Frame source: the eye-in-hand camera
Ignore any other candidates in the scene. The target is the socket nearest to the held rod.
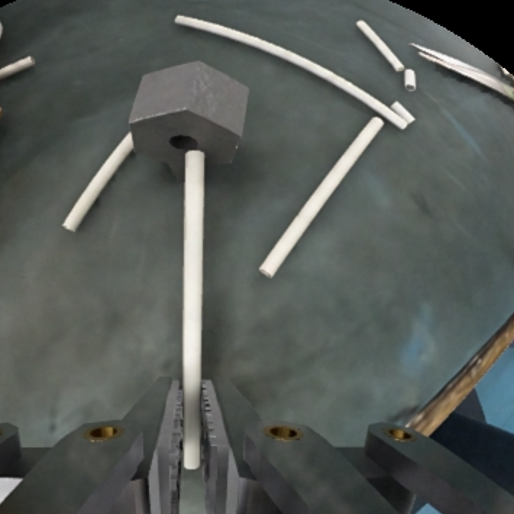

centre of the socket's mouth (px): [183, 142]
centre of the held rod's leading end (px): [195, 154]
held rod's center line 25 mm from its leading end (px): [193, 228]
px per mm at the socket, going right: 3.5
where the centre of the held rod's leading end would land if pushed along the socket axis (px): [196, 149]

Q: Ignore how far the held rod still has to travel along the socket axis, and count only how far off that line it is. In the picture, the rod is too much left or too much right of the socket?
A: Too much right

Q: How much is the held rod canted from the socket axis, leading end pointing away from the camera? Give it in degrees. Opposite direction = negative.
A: -7

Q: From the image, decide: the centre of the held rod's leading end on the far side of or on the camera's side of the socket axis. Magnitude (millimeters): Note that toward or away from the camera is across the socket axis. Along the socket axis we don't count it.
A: 2.7 mm to the far side

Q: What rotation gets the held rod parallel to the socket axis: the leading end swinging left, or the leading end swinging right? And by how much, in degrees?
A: 8° right
